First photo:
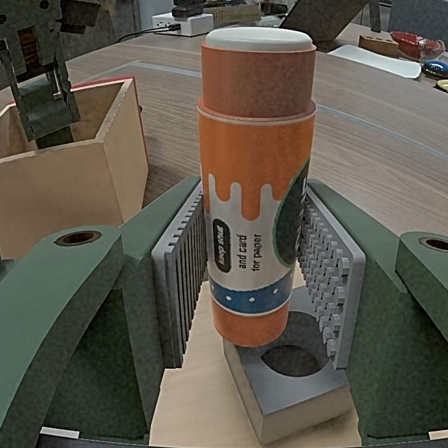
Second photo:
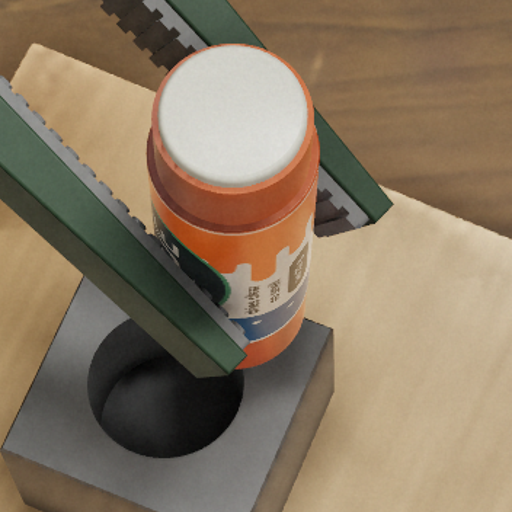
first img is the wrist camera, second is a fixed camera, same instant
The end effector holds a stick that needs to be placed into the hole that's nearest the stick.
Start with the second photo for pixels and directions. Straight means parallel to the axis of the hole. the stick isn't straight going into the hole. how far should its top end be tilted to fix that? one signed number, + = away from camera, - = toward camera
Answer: +4°
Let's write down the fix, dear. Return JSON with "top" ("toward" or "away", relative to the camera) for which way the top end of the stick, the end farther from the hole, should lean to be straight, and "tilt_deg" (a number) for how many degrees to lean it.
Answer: {"top": "away", "tilt_deg": 4}
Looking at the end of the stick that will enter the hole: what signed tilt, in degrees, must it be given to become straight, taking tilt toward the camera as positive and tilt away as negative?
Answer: 4°
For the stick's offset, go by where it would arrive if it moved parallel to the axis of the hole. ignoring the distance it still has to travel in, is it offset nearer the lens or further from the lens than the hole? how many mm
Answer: further from the lens, 9.1 mm
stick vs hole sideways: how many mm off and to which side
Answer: 15.7 mm, right
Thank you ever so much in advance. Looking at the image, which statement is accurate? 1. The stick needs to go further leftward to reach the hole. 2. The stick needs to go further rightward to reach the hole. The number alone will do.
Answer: 1
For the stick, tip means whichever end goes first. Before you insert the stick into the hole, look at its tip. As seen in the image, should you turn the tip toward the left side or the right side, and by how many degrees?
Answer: The right side, 2 degrees
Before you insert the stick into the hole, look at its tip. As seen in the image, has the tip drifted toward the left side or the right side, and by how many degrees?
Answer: The left side, 2 degrees
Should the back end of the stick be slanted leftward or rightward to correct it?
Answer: It should be slanted leftward.
